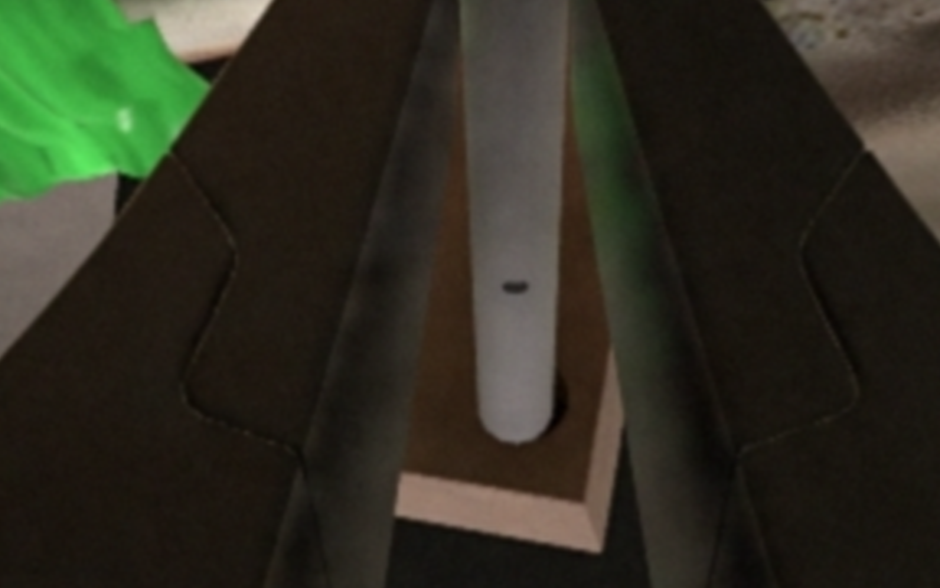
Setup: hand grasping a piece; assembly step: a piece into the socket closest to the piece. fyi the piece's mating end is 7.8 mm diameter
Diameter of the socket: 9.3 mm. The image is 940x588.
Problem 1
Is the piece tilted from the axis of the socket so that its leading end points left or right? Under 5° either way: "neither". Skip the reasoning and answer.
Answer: Left

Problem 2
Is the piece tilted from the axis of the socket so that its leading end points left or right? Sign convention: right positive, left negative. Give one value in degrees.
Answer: -8

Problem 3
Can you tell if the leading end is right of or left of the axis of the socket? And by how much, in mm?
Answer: Left, 1.7 mm

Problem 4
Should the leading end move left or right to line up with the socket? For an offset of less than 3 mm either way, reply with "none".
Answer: none

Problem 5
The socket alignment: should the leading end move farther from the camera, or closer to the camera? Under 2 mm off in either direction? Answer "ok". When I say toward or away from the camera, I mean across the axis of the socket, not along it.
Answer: Farther
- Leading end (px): (515, 409)
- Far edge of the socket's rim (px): (513, 360)
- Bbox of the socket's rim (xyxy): [487, 357, 568, 439]
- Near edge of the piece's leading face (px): (528, 443)
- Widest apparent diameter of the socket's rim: 84 px
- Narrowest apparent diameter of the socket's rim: 80 px
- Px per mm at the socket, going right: 9.1
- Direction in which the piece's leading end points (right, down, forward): [0.03, 0.61, 0.79]
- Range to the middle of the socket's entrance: 21.5 cm
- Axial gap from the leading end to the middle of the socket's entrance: 8.4 mm
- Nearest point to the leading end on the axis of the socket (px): (517, 369)
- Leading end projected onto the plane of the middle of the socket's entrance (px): (526, 435)
